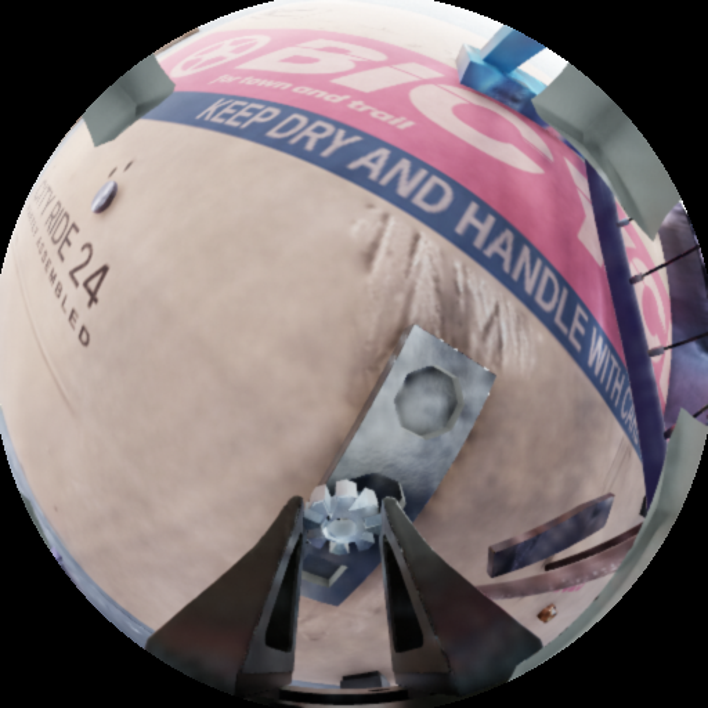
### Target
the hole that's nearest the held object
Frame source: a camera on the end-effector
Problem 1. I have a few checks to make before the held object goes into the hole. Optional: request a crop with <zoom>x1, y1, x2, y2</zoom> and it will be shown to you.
<zoom>230, 390, 460, 620</zoom>
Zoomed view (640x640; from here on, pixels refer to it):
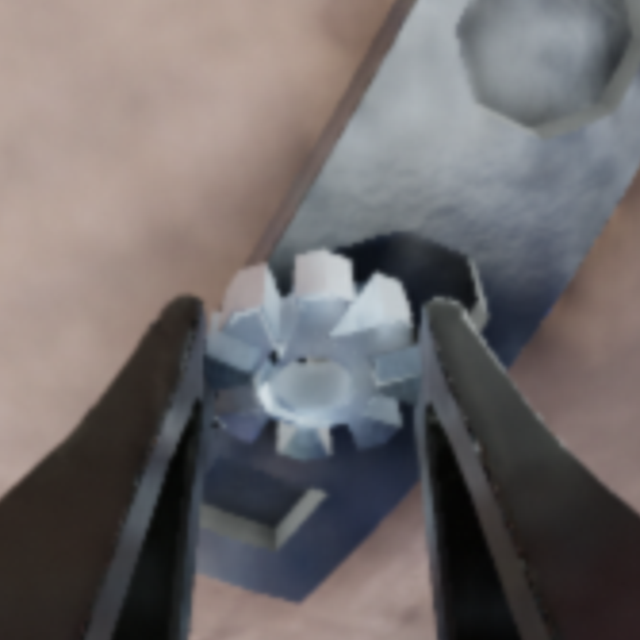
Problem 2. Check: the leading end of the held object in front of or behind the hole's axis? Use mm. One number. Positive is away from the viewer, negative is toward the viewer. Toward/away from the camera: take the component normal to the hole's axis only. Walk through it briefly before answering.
Leading end at (312, 337), hole at (390, 318)
Gap along the axis ≈ 9.5 mm
Pushed straight in, it lands at (311, 307)
Its miss has a component of 21.1 px toward the viewer
Scale that way ≈ 4.91 px/mm
Offset = 21.1 / 4.91 = 4.3 mm
So: -4.3
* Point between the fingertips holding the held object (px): (313, 327)
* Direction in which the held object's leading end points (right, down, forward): [-0.05, 0.00, 1.00]
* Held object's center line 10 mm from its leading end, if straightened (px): (313, 374)
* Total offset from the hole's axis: 13.3 mm
